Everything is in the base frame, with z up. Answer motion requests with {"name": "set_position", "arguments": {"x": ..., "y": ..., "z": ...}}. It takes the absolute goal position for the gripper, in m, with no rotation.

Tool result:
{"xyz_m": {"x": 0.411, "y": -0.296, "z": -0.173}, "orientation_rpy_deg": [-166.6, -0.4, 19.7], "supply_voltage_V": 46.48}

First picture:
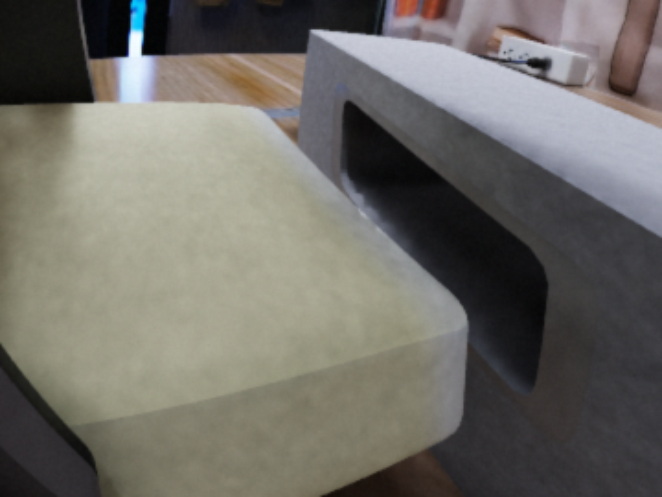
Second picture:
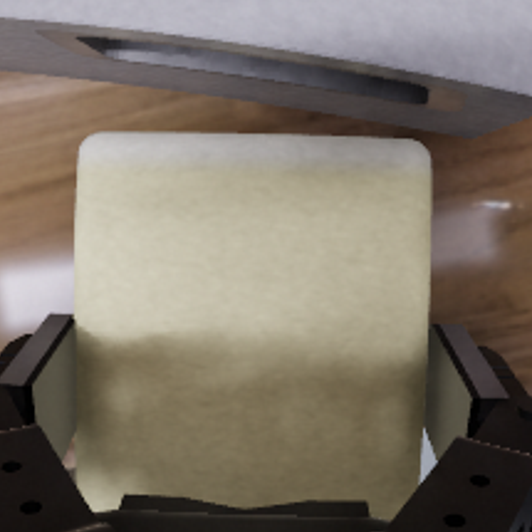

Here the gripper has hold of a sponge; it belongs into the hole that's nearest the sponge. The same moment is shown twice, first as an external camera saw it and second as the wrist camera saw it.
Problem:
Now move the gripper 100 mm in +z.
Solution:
{"name": "set_position", "arguments": {"x": 0.411, "y": -0.296, "z": -0.073}}
